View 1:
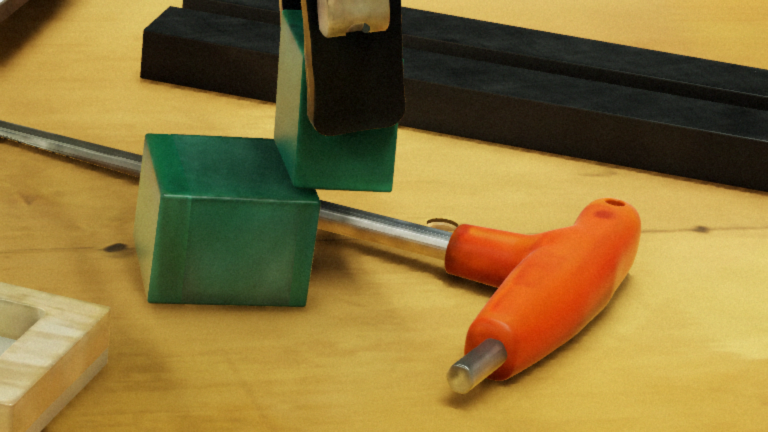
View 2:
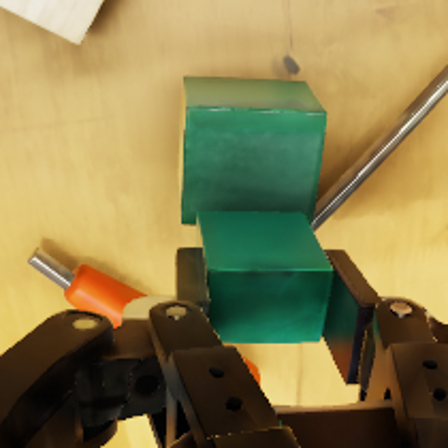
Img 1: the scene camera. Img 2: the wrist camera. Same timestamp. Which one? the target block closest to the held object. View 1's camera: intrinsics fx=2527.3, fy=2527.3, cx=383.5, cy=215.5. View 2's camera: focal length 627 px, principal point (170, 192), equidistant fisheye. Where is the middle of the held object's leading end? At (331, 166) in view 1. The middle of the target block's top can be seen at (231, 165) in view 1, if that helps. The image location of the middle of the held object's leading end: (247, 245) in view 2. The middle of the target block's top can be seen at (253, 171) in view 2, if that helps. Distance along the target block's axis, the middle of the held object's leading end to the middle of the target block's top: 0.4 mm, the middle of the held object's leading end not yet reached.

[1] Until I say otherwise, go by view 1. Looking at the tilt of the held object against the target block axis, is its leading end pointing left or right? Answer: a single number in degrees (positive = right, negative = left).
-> -1
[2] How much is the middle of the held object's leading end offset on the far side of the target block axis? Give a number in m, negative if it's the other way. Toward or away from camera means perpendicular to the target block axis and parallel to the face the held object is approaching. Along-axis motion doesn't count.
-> 0.0050
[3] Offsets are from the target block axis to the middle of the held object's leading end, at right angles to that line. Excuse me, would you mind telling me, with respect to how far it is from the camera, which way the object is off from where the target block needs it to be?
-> Too far from the camera
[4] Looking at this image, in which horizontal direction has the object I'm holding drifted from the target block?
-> To the right.
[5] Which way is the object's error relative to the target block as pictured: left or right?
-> Right
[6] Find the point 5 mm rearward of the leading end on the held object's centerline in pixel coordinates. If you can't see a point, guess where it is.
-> (333, 146)
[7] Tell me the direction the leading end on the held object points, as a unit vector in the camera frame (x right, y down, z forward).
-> [-0.12, 0.92, 0.37]
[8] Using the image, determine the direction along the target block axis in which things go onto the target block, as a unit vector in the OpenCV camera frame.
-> [-0.11, 0.92, 0.37]
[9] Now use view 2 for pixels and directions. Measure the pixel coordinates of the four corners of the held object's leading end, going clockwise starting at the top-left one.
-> (196, 209), (304, 211), (294, 277), (193, 277)
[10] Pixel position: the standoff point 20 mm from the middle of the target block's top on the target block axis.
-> (262, 203)
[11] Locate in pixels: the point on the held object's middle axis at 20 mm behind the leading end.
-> (255, 283)
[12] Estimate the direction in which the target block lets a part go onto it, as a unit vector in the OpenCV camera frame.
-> [0.00, -0.44, 0.90]
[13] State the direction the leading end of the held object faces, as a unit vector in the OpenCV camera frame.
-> [0.00, -0.45, 0.89]
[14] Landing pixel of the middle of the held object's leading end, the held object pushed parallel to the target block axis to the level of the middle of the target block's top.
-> (247, 244)
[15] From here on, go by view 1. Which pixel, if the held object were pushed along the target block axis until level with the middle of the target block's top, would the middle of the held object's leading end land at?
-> (331, 167)
